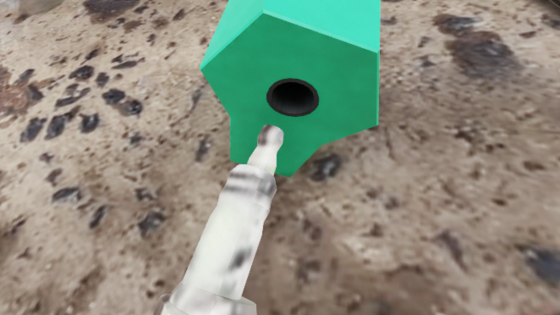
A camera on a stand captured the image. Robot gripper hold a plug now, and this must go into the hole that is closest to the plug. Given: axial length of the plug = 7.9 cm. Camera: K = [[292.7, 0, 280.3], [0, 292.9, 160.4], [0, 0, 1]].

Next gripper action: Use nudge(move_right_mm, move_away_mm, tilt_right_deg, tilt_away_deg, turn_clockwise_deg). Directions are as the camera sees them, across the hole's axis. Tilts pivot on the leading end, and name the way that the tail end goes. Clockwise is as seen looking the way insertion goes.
nudge(2.9, 8.7, 8, -10, 0)

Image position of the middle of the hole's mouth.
(292, 98)

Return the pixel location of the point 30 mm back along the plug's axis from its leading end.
(221, 264)

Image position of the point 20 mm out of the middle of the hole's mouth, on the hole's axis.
(279, 159)

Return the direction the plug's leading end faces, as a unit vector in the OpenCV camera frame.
[0.33, -0.89, 0.33]

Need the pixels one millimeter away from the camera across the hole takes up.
2.4

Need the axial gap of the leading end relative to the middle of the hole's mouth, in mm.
17.9 mm

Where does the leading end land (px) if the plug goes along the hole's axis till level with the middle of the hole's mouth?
(286, 74)

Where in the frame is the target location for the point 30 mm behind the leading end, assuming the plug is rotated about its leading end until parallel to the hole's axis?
(241, 268)

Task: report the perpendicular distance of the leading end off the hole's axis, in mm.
9.2 mm
